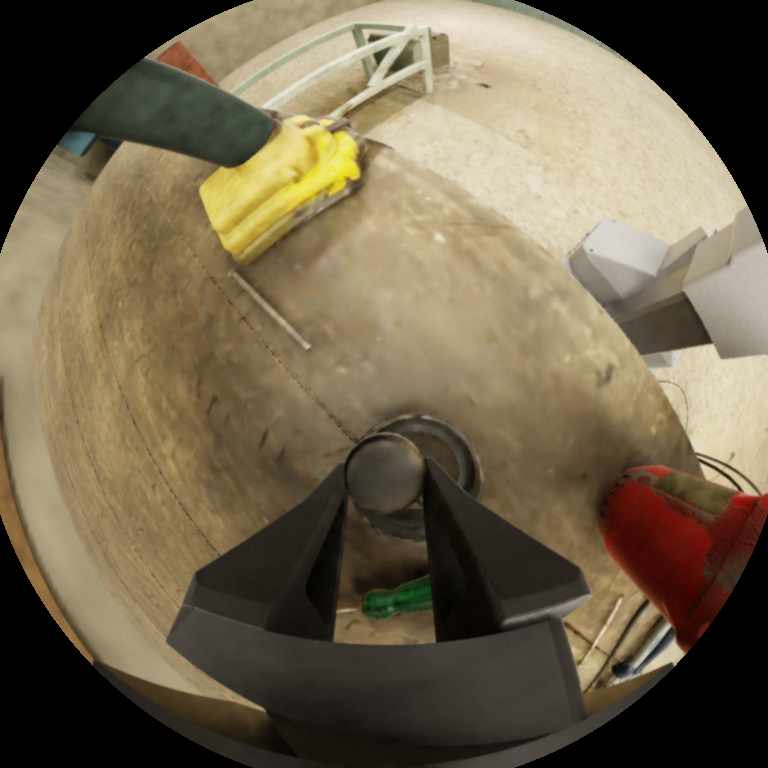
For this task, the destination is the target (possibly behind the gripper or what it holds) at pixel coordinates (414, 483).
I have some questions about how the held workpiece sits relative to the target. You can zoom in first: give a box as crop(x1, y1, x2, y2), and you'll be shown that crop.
crop(270, 280, 550, 560)
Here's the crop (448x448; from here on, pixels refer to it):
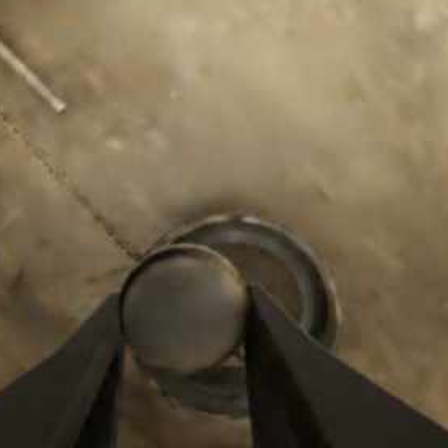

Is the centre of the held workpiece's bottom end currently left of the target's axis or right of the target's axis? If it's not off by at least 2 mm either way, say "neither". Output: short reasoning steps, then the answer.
Leading end at (184, 303), target at (231, 325)
Gap along the axis ≈ 10.1 mm
Pushed straight in, it lands at (190, 293)
Its miss has a component of 49.1 px left
Scale that way ≈ 3.59 px/mm
Offset = 49.1 / 3.59 = 13.7 mm
Final answer: left

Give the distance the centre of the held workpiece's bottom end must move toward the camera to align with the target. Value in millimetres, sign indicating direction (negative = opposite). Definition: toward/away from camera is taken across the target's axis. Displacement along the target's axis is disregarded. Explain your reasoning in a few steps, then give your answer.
Leading end at (184, 303), target at (231, 325)
Gap along the axis ≈ 10.1 mm
Pushed straight in, it lands at (190, 293)
Its miss has a component of 15.6 px toward the camera
Scale that way ≈ 3.38 px/mm
Offset = 15.6 / 3.38 = 4.6 mm
Final answer: -4.6

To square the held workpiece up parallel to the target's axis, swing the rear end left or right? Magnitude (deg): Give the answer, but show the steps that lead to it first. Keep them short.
Leading end at (184, 303)
10 mm back along its center line: (184, 314)
If it were straight, that would be at (177, 315)
The difference has a component of 6.4 px right
At about 4.26 px/mm, that's 6.4 / 4.26 = 1.5 mm
Its rear end leans asin(1.5 / 10) = 9° that way, so its leading end points left
Final answer: left, 9°

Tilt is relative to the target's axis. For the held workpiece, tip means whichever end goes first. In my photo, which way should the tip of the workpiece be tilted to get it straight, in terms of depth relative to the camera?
Toward the camera

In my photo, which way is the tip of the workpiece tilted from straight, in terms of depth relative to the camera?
Away from the camera
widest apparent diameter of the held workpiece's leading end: 123 px
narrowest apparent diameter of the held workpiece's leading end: 116 px
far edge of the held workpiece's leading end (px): (164, 357)
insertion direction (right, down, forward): [0.17, 0.02, 0.98]
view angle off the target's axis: 20°
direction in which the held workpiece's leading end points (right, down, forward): [0.01, 0.04, 1.00]
